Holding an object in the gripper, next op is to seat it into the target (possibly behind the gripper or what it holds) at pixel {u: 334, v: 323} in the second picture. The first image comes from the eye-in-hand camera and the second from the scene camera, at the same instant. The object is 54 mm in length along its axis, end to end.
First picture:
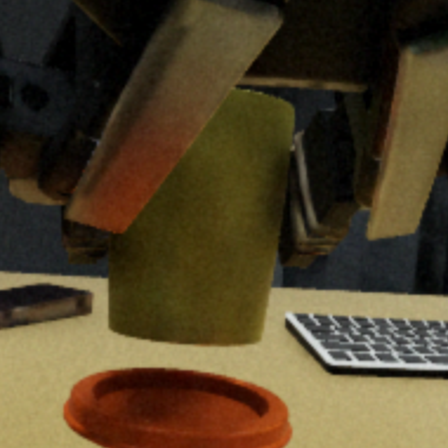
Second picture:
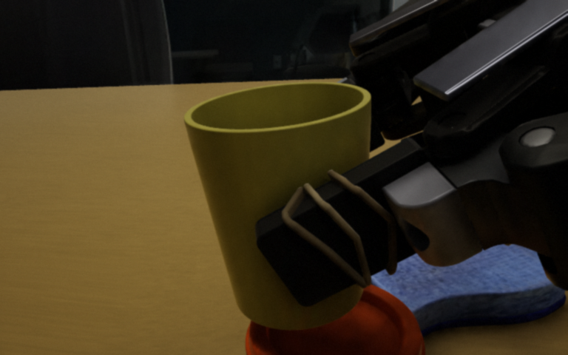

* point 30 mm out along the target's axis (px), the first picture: (192, 263)
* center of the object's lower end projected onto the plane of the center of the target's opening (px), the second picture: (299, 323)

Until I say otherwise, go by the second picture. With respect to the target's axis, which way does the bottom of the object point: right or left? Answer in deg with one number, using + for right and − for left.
5
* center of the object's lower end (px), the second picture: (299, 288)
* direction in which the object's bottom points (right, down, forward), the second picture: [0.11, 0.92, 0.37]
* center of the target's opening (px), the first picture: (180, 396)
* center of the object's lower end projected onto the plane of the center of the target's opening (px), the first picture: (180, 384)
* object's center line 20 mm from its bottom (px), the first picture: (191, 249)
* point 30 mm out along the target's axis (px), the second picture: (336, 232)
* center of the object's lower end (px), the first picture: (185, 335)
